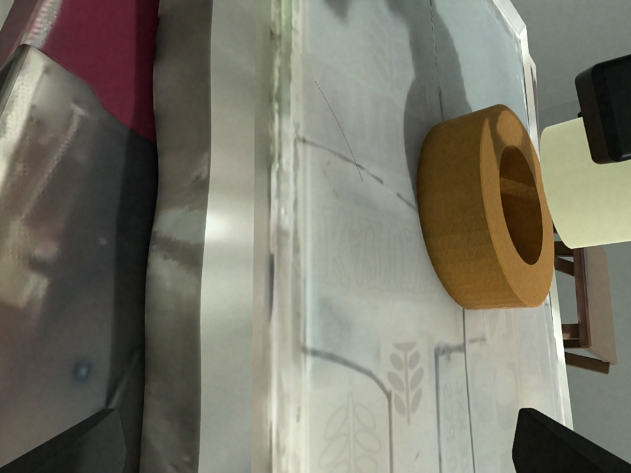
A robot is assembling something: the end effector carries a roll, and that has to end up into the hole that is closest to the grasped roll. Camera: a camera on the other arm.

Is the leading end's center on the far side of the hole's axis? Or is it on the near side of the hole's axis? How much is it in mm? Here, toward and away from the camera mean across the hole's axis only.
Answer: Hard to tell from this view: probably between 3.0 mm to the far side and 13.0 mm to the far side. I'd look again from closer, or from another side.

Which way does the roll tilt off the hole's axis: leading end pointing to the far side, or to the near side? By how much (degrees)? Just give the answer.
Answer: 0°

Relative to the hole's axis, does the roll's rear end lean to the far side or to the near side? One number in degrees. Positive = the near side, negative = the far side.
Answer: 0

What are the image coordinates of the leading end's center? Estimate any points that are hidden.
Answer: (560, 187)

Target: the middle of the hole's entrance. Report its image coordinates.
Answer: (522, 204)

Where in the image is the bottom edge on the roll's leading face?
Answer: (573, 248)

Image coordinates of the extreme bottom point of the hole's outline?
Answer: (534, 264)

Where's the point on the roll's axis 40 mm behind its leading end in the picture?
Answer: (627, 173)

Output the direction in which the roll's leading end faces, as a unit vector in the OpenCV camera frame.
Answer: [-0.75, 0.16, 0.64]

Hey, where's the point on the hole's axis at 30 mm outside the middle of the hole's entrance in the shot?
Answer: (568, 196)

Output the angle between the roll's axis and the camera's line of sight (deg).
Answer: 77°

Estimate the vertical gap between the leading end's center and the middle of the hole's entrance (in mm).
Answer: 24.8 mm

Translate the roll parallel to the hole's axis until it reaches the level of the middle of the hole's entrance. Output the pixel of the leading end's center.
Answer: (523, 194)

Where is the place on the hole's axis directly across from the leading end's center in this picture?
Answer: (560, 197)
